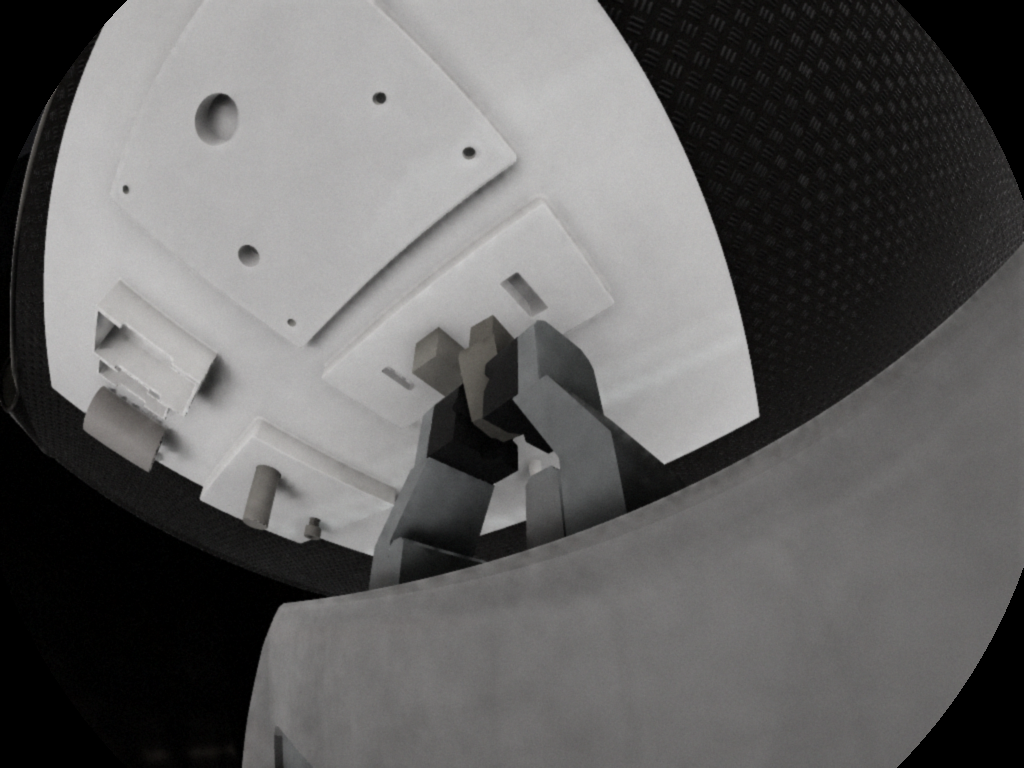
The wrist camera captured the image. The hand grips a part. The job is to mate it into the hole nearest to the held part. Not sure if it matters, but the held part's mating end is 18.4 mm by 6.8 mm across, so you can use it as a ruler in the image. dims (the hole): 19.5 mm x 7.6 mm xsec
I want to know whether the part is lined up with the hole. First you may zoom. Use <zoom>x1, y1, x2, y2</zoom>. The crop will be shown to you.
<zoom>360, 130, 630, 400</zoom>
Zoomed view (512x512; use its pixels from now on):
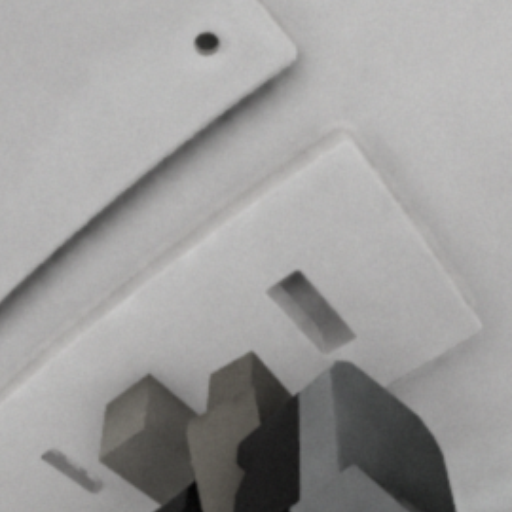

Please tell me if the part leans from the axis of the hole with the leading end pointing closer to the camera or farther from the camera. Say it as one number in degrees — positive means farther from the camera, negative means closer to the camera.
1

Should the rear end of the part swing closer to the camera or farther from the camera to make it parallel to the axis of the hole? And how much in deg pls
1 degree farther

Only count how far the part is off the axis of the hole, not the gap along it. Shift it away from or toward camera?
Away

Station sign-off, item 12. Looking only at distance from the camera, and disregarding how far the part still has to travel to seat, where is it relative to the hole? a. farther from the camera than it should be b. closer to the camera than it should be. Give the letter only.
b

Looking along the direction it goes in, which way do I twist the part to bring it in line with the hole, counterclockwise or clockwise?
Twist it 3° counterclockwise.

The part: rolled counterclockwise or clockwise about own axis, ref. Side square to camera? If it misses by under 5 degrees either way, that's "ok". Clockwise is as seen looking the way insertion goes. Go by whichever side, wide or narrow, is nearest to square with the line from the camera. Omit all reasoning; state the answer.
counterclockwise

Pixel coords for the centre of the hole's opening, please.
(312, 315)

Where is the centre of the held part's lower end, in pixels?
(271, 407)

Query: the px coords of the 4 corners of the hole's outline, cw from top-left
(264, 292), (298, 269), (357, 338), (325, 357)

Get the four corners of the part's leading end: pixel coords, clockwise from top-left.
(209, 374), (252, 350), (329, 438), (288, 457)

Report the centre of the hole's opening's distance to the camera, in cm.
13.3 cm

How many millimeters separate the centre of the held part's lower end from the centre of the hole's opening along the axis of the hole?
37.9 mm

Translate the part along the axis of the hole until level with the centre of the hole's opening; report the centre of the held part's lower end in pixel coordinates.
(256, 266)
